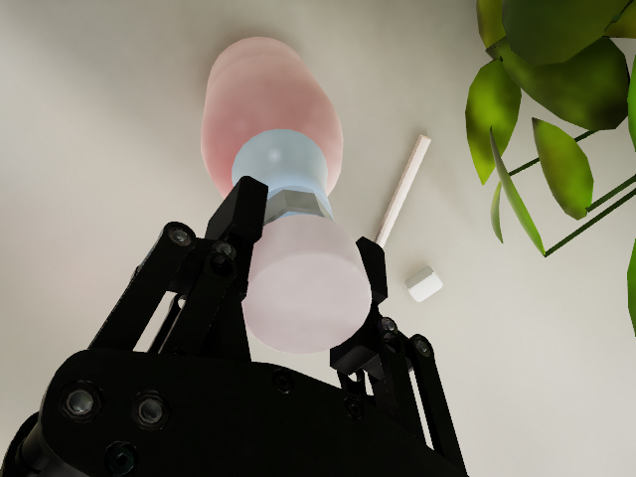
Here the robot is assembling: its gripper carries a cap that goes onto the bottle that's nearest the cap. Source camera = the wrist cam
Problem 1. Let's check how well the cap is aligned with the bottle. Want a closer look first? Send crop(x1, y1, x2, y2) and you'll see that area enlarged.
crop(180, 110, 430, 360)
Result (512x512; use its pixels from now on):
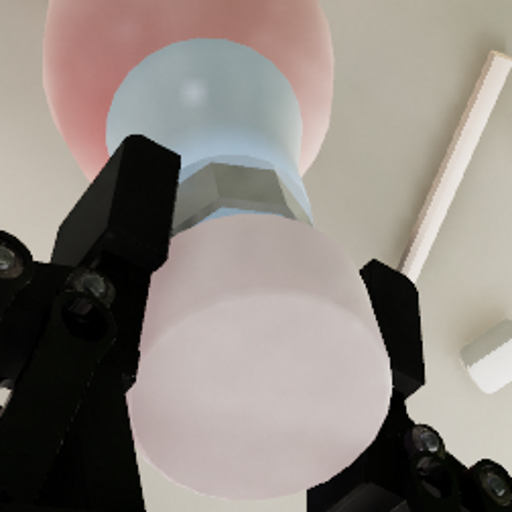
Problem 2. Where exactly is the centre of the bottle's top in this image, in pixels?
(238, 275)
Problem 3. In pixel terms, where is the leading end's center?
(246, 321)
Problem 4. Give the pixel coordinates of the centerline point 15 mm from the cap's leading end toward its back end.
(259, 398)
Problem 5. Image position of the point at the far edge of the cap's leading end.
(269, 415)
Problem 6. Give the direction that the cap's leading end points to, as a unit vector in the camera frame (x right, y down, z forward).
[-0.12, -0.52, 0.85]
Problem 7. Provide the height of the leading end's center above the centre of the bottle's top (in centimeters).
2.2 cm
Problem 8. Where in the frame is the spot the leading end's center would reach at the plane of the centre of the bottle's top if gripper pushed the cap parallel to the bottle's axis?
(228, 244)
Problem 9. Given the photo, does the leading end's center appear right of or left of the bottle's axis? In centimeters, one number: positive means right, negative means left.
0.0
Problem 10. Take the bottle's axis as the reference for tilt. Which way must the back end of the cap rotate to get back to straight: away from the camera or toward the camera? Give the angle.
Toward the camera, 4°
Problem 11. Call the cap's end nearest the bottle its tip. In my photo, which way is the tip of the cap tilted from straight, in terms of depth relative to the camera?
Toward the camera
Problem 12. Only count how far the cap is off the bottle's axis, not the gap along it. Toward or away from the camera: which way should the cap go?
Away from the camera
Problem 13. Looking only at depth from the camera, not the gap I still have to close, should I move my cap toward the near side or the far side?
Toward the far side.
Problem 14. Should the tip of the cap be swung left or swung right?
It should be swung left.
